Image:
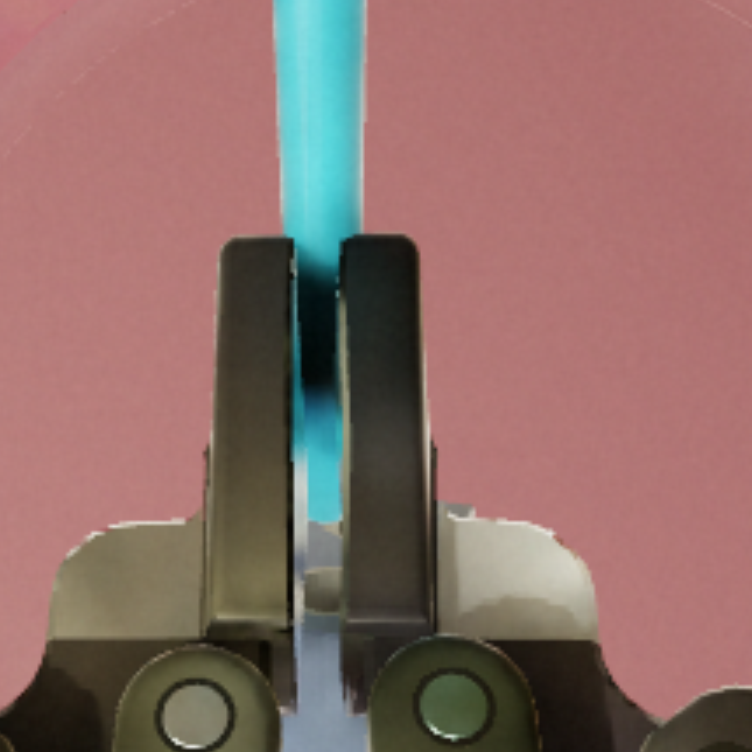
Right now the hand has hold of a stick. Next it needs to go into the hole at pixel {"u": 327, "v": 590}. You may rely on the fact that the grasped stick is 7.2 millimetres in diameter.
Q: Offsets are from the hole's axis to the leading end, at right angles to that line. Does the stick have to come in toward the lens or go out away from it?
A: in

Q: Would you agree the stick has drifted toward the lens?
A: No

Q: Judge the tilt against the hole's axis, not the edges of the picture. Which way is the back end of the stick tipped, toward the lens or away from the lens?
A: Toward the lens

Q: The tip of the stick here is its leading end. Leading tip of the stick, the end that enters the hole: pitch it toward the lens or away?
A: Toward the lens
